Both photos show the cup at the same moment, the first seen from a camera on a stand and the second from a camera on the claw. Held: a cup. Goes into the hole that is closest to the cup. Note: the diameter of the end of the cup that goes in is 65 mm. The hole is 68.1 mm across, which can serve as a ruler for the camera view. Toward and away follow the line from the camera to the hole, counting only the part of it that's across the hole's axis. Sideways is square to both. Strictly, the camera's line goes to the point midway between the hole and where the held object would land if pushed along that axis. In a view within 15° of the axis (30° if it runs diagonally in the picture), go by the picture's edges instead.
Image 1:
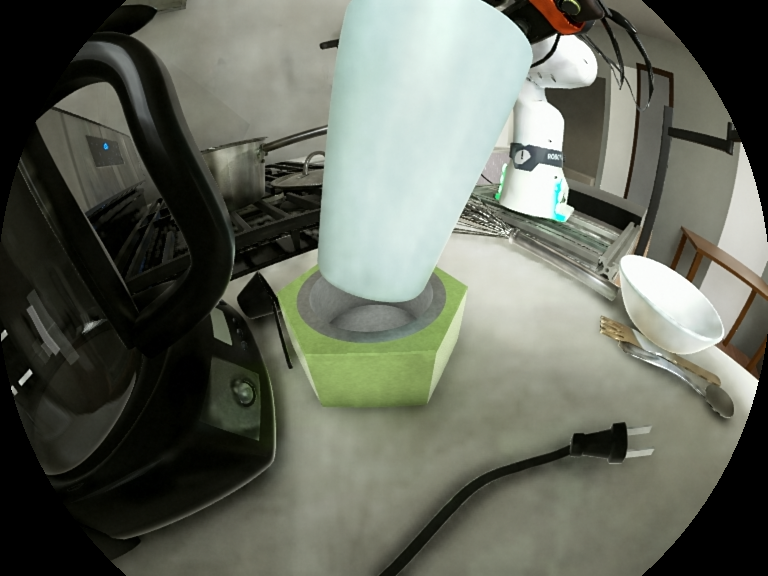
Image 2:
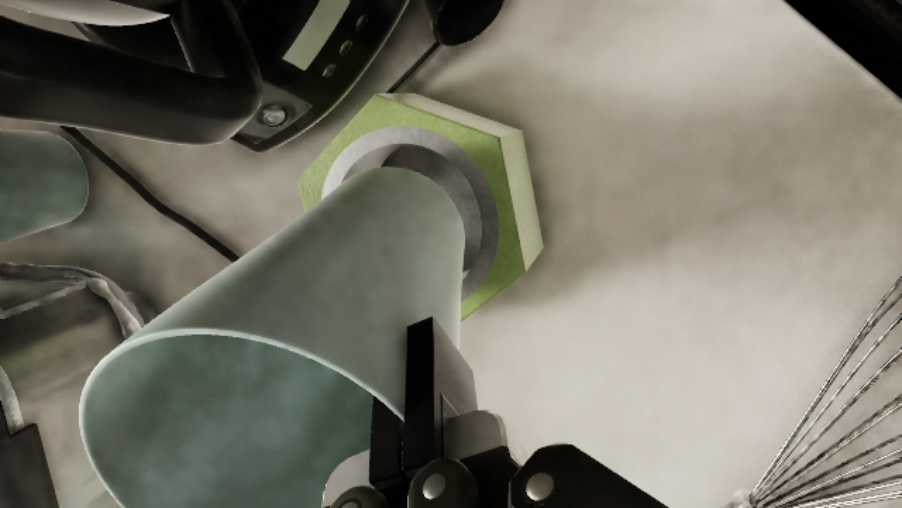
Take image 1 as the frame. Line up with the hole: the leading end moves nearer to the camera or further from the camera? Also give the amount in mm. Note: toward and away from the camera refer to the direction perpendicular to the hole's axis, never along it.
0 mm
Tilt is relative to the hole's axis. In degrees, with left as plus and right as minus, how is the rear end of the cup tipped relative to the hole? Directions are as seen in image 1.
-16°
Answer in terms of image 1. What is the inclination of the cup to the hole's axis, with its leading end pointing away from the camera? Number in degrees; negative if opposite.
-5
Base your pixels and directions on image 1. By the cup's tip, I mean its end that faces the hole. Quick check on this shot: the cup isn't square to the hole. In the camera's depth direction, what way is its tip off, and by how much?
Toward the camera, 5°
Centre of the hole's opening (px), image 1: [370, 289]
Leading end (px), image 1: [370, 274]
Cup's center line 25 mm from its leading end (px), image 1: [382, 230]
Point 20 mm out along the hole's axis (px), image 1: [369, 256]
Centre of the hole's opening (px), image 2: [405, 224]
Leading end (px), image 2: [397, 229]
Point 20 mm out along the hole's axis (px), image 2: [385, 234]
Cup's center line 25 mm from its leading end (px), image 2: [381, 259]
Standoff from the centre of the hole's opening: 9 mm
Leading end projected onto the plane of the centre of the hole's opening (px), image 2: [405, 224]
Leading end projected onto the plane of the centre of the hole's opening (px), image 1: [371, 289]
